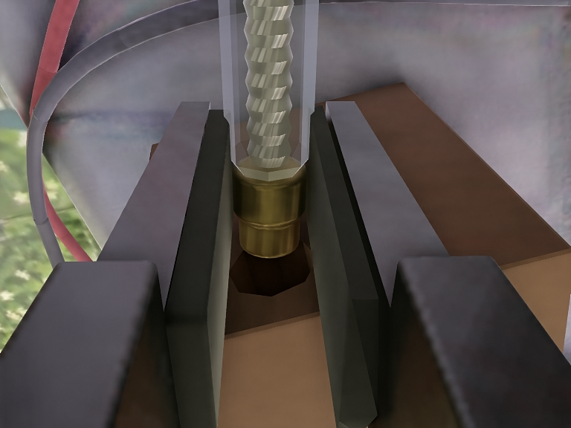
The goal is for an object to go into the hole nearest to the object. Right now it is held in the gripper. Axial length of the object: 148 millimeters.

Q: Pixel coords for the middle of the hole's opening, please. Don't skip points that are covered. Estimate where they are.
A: (272, 265)
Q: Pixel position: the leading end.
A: (269, 245)
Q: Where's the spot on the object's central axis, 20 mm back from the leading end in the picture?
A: (268, 122)
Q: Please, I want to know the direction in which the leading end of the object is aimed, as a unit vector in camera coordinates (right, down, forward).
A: [-0.01, 0.86, 0.50]
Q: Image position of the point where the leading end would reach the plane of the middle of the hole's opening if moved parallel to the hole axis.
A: (271, 251)
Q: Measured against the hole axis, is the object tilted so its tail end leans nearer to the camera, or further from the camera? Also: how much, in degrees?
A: further, 1°
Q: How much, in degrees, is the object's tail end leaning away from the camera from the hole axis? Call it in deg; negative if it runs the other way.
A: 1
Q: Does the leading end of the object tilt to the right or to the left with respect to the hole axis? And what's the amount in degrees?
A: left, 13°
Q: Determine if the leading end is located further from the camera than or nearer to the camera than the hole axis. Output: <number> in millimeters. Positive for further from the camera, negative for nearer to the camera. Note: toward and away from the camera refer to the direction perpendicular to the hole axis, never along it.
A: 3.4
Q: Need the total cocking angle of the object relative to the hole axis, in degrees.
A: 13°
